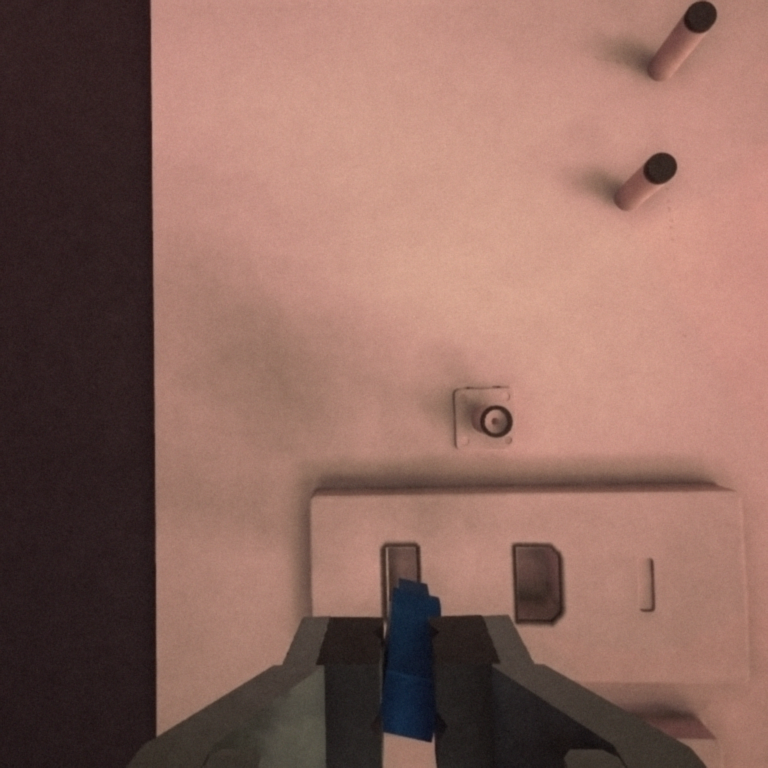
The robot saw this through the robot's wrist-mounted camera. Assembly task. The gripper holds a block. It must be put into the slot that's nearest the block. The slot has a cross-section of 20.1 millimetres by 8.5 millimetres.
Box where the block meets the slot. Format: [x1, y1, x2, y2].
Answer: [320, 498, 590, 768]
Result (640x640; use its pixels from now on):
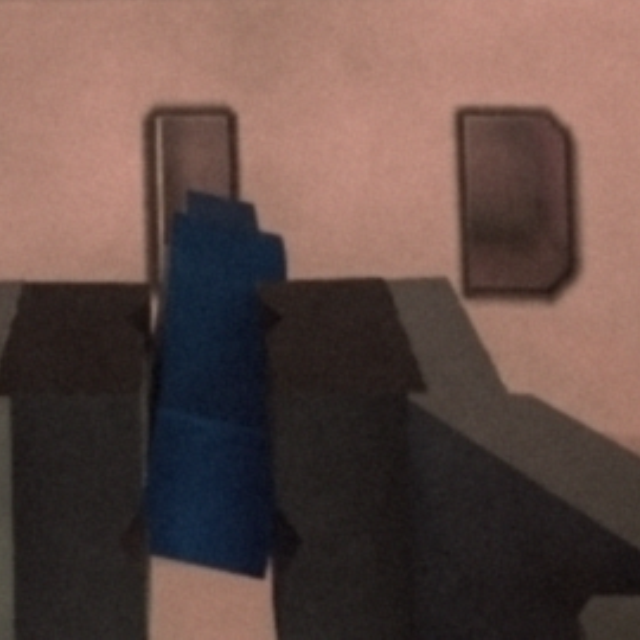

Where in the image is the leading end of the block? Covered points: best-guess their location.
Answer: x=204, y=293

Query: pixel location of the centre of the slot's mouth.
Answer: x=193, y=203

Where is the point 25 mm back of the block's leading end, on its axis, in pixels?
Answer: x=212, y=482

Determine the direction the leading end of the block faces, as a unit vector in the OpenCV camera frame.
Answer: [0.03, 0.04, 1.00]

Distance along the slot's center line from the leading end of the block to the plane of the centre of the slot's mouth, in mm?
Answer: 26 mm

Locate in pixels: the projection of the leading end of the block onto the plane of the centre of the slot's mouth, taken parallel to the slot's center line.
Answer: x=205, y=175

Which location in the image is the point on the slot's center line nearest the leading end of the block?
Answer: x=189, y=329

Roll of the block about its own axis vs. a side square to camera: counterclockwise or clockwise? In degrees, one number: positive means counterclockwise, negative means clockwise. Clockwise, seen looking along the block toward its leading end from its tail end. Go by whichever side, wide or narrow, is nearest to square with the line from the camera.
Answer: -12

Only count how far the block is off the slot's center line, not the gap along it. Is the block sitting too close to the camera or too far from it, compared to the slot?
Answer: Too close

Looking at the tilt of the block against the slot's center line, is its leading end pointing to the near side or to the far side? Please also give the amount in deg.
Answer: far side, 1°

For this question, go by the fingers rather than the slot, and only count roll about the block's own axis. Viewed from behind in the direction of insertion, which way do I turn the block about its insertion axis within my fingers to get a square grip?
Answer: Anticlockwise

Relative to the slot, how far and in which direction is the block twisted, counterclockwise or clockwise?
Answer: It's twisted 11° clockwise.

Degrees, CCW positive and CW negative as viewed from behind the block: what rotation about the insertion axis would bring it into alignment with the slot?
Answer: 11°
